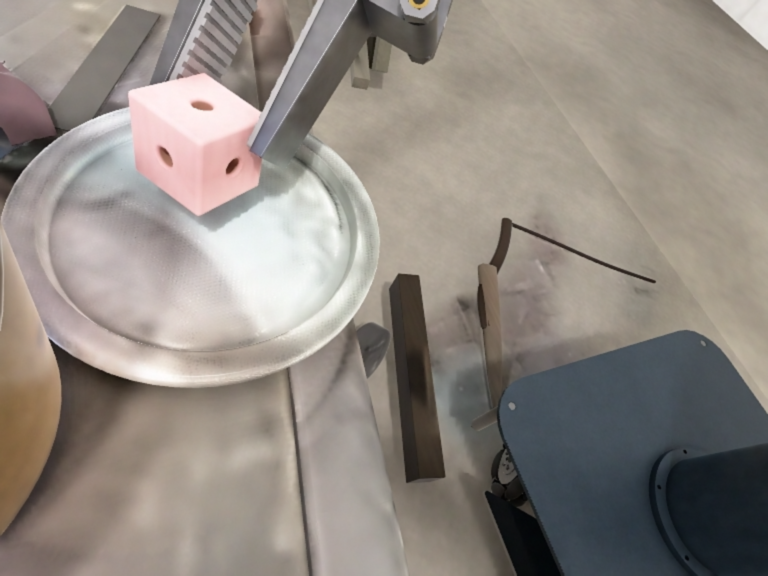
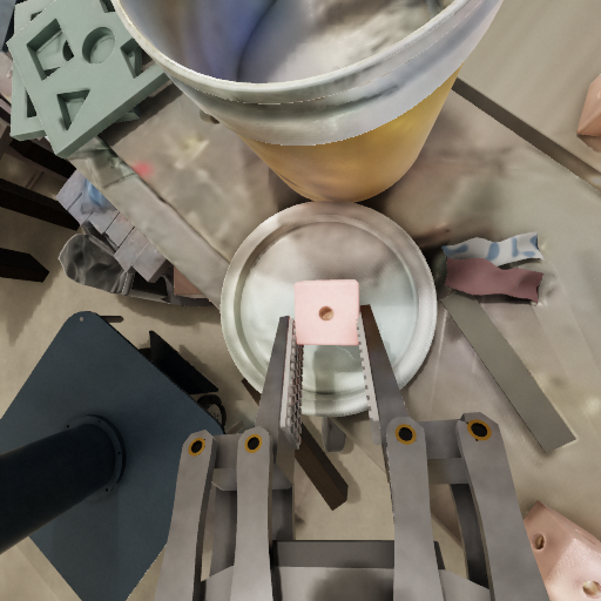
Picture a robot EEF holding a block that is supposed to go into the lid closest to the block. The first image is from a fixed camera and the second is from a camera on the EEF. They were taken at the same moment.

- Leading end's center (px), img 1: [200, 178]
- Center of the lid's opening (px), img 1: [213, 213]
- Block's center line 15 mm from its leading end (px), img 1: [201, 143]
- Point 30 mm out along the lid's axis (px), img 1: [208, 154]
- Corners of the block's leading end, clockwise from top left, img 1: [134, 170], [201, 144], [259, 186], [198, 218]
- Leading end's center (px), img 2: [329, 306]
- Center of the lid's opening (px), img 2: [320, 305]
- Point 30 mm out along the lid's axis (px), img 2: [313, 302]
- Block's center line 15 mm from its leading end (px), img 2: [328, 309]
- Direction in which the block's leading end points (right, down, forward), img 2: [0.16, -0.10, 0.98]
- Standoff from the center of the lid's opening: 12.6 mm
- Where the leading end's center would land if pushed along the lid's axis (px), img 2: [331, 307]
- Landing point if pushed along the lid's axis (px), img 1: [202, 201]
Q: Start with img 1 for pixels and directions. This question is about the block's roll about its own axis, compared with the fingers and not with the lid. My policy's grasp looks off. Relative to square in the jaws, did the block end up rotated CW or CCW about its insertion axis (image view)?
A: CW
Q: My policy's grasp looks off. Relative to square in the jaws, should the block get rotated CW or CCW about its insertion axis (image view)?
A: CCW
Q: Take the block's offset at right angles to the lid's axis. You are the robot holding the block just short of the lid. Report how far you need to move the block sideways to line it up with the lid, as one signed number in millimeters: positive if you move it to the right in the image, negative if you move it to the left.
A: +3.5 mm
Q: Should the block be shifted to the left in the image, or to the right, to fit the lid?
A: It should be shifted to the right.
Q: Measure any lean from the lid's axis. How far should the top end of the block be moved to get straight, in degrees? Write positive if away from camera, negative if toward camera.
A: -7.6°
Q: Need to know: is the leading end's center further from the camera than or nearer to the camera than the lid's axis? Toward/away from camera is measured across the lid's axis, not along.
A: Further
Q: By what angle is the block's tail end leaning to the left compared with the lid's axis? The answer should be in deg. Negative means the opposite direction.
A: -6.4
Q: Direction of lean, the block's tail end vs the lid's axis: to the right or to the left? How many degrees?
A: 6.4° right
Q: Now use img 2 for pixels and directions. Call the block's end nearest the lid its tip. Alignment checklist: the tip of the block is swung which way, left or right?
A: left
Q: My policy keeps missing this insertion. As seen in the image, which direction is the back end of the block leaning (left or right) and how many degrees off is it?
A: Right, 1.7 degrees
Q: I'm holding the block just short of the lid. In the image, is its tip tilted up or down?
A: Up
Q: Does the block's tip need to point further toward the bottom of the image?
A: Yes
